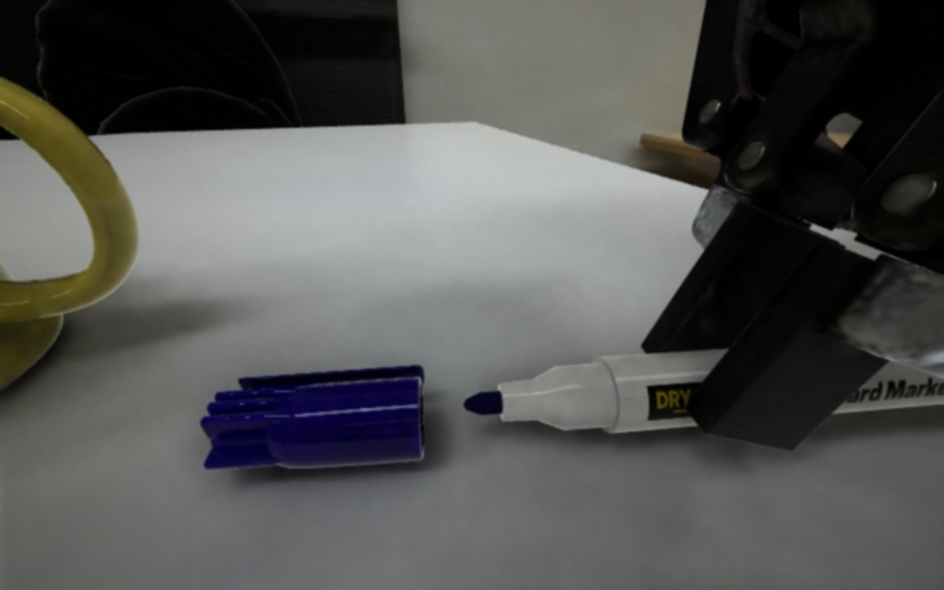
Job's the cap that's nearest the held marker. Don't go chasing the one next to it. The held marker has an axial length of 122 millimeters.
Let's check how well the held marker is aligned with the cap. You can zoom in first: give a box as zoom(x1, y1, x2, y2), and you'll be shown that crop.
zoom(370, 310, 570, 510)
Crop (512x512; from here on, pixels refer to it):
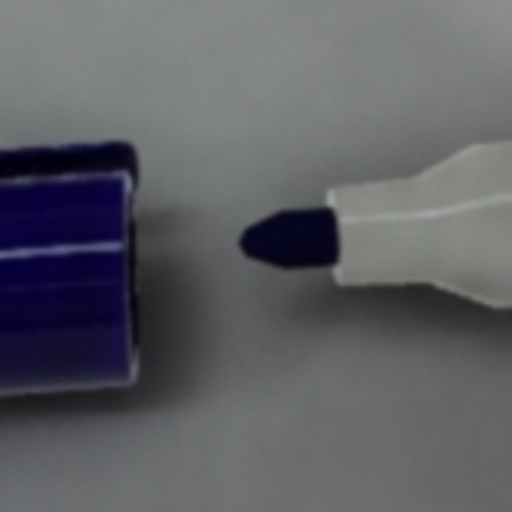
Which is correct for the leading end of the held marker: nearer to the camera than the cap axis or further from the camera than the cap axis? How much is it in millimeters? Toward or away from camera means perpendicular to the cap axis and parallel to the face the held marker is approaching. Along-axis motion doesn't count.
Can't tell exactly from this view: probably between 11 mm nearer and 9 mm further. A closer look or another angle would help.
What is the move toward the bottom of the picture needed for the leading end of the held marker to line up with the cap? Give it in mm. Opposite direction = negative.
2
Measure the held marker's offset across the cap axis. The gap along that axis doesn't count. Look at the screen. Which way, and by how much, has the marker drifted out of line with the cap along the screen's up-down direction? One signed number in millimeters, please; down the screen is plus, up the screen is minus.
-2 mm
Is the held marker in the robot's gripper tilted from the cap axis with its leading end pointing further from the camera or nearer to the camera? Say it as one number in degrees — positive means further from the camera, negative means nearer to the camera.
1
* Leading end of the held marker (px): (238, 243)
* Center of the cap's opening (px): (132, 274)
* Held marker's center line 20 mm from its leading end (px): (490, 223)
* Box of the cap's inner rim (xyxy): [127, 188, 136, 366]
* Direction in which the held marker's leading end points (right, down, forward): [-1.00, 0.05, -0.08]
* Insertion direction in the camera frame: [-0.99, 0.04, -0.09]
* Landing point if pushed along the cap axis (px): (130, 250)
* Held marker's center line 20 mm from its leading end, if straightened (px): (489, 225)
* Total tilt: 1°
